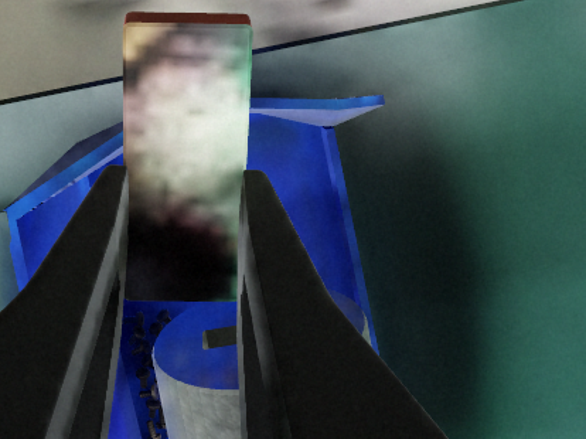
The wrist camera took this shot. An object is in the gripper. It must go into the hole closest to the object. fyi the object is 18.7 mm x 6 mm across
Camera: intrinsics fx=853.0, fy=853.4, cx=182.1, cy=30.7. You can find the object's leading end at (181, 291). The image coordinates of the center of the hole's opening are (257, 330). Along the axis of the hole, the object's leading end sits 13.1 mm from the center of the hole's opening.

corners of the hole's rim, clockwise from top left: (202, 331), (310, 312), (316, 330), (202, 350)
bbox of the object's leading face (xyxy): [123, 280, 239, 304]
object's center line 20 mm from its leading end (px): (184, 183)
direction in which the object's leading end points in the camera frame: [-0.02, 0.95, 0.33]
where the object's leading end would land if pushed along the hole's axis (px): (196, 366)
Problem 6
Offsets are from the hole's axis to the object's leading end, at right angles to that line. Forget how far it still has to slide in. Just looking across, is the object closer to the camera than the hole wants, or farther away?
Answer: closer
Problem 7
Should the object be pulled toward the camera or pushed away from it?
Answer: pushed
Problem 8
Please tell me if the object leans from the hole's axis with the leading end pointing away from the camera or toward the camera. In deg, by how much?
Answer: 13 deg away
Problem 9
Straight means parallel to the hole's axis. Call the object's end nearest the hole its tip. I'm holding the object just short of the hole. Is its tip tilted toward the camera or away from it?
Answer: Away from the camera.
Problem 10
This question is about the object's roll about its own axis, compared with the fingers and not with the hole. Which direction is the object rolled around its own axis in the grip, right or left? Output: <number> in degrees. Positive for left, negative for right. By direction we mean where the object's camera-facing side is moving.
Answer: -2
